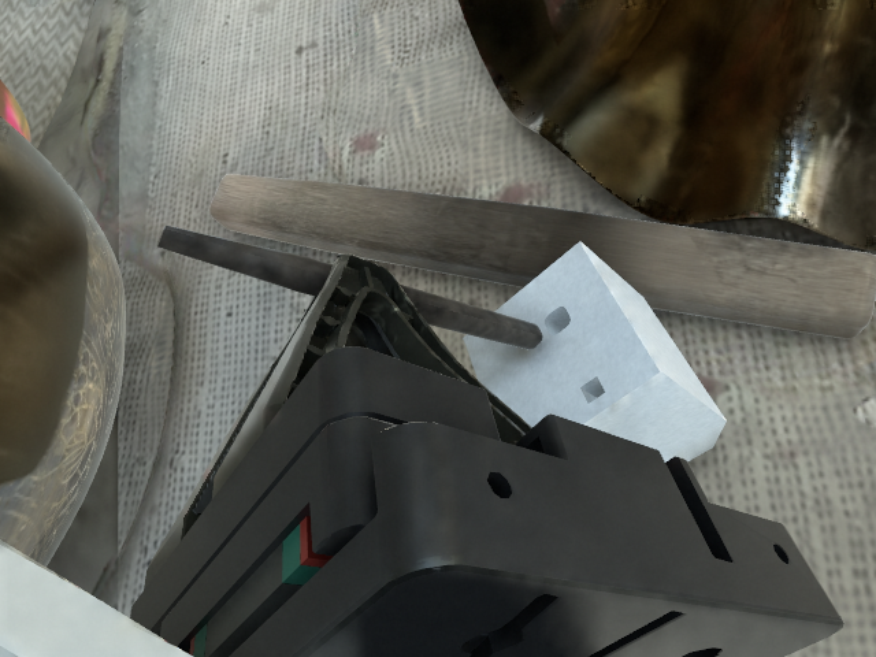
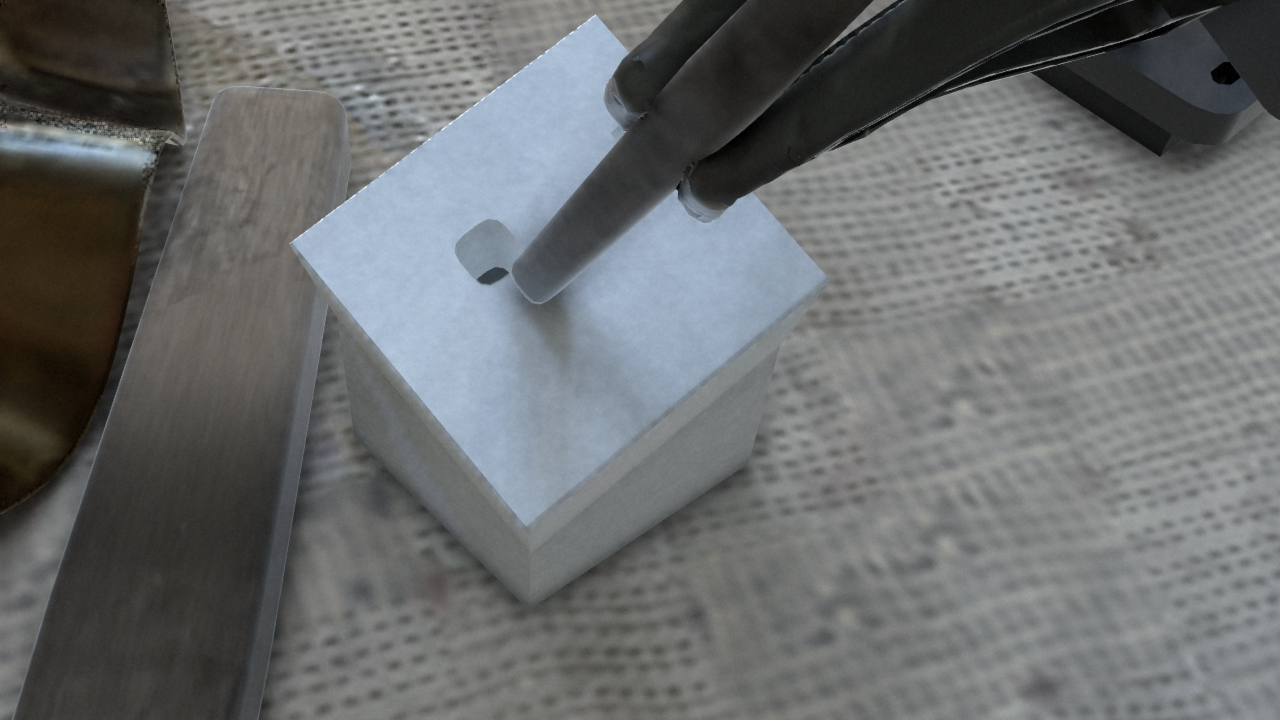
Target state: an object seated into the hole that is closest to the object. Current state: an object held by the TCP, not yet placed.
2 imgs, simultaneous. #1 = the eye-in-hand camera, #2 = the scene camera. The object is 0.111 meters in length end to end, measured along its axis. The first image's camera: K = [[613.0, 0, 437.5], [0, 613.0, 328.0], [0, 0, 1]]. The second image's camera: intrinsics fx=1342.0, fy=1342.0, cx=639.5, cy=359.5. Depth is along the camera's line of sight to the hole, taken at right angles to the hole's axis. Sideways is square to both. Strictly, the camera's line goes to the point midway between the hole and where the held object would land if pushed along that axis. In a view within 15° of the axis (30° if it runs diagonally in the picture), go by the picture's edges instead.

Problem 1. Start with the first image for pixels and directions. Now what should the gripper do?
Swing the object's tail end 12 degrees toward the top of the picture, pivoting on its leading end. Shift the object 8.3 mm toward the top of the picture and 0.7 mm to the near side. Then push it straight in.
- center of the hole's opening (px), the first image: (557,320)
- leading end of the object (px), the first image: (534,337)
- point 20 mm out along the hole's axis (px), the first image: (519,293)
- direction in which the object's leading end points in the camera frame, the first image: [0.76, 0.19, 0.62]
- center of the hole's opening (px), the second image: (489,251)
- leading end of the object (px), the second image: (538,276)
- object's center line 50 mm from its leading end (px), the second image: (631,183)
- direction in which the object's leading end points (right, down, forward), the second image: [-0.27, 0.13, 0.95]
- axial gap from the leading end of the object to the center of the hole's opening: 3.3 mm
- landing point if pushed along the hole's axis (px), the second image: (538,282)
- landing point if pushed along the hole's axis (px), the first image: (540,341)
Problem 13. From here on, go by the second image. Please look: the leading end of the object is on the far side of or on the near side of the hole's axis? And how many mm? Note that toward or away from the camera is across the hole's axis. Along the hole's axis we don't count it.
near side, 5.2 mm
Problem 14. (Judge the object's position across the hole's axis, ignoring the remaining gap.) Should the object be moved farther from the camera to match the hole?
Yes
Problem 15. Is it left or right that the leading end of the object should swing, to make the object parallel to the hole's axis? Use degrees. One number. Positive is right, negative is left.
11
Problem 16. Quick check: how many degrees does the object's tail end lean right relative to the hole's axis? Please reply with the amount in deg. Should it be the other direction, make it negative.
11
